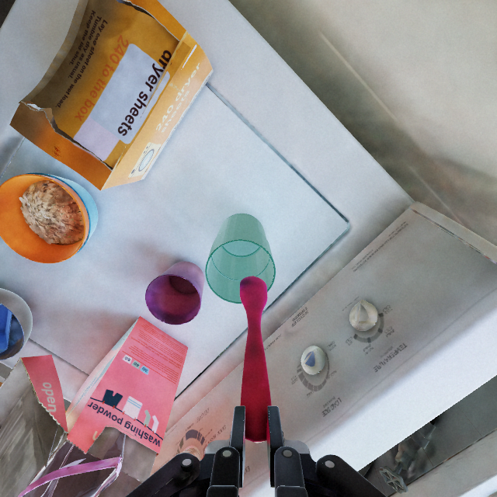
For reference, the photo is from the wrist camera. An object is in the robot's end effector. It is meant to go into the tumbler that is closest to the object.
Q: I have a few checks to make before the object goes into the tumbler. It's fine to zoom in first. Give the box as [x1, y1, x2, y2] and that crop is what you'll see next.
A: [160, 190, 330, 360]
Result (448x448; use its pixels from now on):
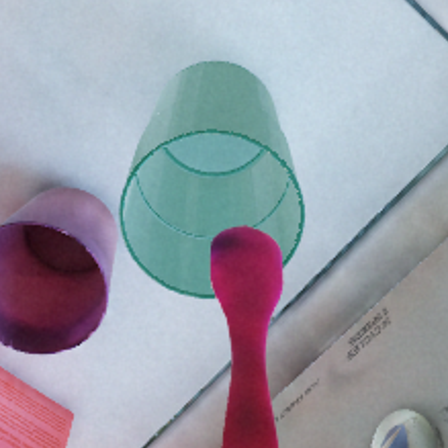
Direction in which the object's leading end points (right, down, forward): [0.00, -0.48, 0.88]
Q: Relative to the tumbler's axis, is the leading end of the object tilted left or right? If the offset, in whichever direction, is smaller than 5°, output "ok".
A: ok
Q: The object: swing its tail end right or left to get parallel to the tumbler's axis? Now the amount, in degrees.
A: 1° right
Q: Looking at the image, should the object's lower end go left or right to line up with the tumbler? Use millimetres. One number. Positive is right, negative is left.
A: -14
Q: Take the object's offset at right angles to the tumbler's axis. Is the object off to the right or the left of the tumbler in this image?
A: The right
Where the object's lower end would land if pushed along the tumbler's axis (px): [244, 217]
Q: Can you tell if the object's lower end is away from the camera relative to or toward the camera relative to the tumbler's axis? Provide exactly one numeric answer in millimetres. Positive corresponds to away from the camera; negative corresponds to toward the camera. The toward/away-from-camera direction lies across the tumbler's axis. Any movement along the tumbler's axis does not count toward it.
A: 0
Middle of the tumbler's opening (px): [212, 218]
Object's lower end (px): [245, 228]
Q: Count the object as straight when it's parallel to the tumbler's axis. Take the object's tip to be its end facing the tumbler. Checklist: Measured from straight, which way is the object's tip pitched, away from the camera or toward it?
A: The tip is pitched 8° toward the camera.
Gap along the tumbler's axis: 11 mm
